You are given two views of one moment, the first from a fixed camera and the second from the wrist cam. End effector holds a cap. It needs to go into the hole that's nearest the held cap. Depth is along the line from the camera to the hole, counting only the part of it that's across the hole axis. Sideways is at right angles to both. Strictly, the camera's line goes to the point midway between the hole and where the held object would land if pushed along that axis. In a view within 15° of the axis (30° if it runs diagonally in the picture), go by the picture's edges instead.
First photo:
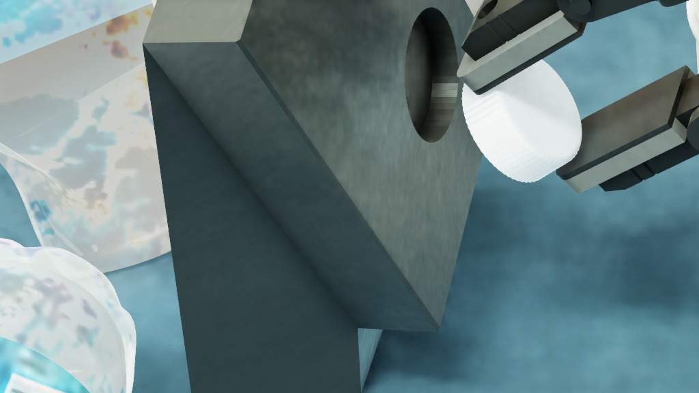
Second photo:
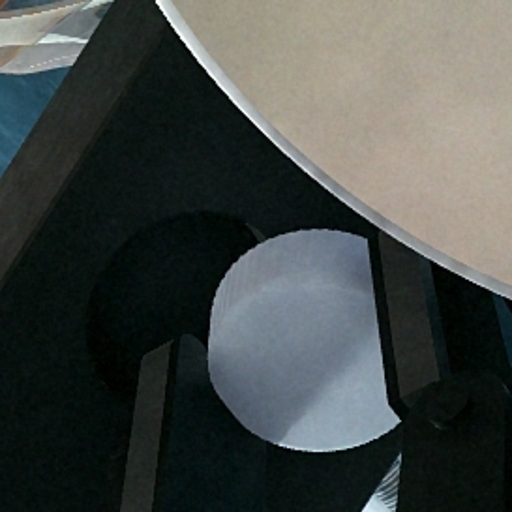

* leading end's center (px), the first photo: (506, 125)
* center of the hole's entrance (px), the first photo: (432, 75)
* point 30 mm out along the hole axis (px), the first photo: (545, 74)
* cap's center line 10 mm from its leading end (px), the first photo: (535, 107)
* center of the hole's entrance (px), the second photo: (191, 317)
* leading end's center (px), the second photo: (319, 322)
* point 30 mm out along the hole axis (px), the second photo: (275, 388)
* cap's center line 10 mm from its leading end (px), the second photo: (319, 361)
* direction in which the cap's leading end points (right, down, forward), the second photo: [-0.02, -0.59, 0.81]
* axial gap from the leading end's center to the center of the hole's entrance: 18.3 mm
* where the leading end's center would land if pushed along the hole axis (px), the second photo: (266, 284)
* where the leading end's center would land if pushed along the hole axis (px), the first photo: (438, 124)
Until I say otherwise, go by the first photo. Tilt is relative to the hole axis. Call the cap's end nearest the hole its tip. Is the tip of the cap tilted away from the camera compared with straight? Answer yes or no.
yes
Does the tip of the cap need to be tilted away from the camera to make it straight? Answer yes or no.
no
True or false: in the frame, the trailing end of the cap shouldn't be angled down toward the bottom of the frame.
False
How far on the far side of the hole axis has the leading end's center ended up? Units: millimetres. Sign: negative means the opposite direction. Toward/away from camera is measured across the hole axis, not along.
4.3
